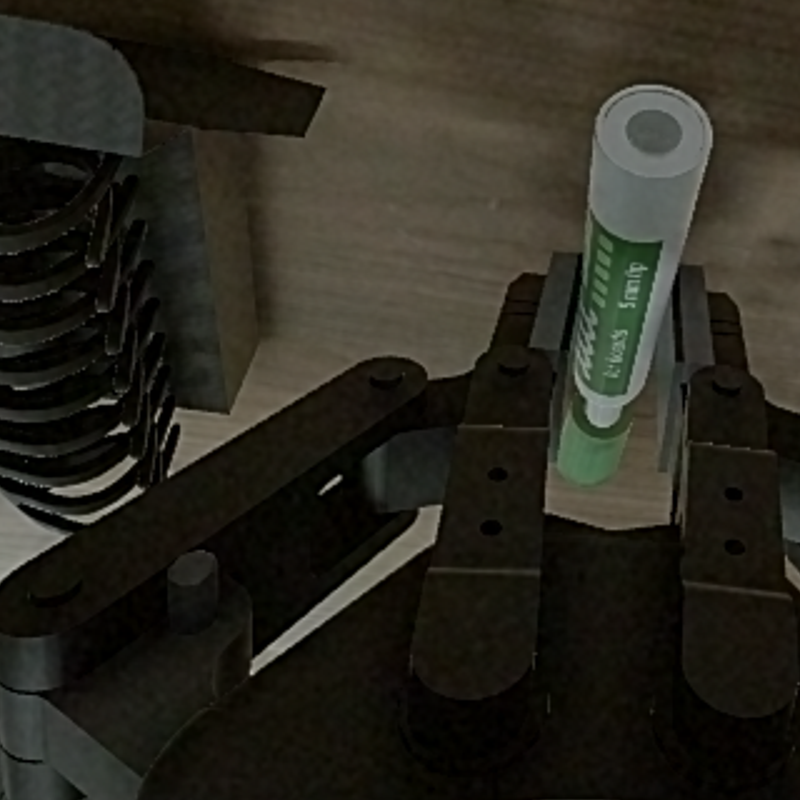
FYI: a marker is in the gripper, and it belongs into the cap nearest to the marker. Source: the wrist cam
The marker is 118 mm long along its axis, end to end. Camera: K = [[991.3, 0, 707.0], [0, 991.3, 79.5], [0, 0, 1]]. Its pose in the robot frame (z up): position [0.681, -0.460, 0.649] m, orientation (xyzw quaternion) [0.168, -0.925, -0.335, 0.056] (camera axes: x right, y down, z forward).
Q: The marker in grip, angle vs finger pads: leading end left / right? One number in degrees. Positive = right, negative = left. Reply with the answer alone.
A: 0
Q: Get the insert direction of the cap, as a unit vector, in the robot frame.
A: [-0.10, 0.99, -0.01]
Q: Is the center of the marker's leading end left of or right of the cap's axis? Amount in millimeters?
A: 0.0 mm
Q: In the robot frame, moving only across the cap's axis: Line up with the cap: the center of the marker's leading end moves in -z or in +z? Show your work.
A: Move right ≈ 0.0 mm, along [-0.97, -0.10, 0.21]
Move away from the camera ≈ 5.5 mm, along [-0.20, -0.03, -0.98]
z: 0.0 × 0.21 + 5.5 × -0.98 = -5.4 mm
Final answer: -z
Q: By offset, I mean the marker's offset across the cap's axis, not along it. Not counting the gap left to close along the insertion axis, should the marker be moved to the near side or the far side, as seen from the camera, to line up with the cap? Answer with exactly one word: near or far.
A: far
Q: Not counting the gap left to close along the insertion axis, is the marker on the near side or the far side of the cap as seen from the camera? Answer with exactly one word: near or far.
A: near
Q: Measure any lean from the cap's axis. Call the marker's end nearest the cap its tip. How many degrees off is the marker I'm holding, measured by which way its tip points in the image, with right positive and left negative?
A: 3°
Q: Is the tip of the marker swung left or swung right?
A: It's swung right.
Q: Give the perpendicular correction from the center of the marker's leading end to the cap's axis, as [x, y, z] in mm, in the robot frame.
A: [-1.2, -0.1, -5.3]
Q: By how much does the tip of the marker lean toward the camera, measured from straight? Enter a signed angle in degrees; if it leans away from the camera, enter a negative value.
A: -10°
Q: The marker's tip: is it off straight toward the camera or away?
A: Away, by 10°.
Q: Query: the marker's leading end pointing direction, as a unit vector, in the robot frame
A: [-0.20, 0.97, -0.16]
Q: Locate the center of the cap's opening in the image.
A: (602, 409)
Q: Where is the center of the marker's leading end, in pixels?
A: (597, 423)
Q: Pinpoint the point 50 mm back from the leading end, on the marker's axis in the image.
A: (613, 330)
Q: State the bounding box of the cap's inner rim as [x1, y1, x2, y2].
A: [583, 392, 621, 427]
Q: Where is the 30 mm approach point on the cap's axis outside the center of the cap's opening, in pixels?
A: (626, 340)
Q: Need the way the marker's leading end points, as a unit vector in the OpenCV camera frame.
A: [-0.15, 0.64, 0.75]
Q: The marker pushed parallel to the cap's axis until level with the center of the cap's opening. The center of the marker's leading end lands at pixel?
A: (595, 428)
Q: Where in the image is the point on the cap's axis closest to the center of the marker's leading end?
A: (604, 404)
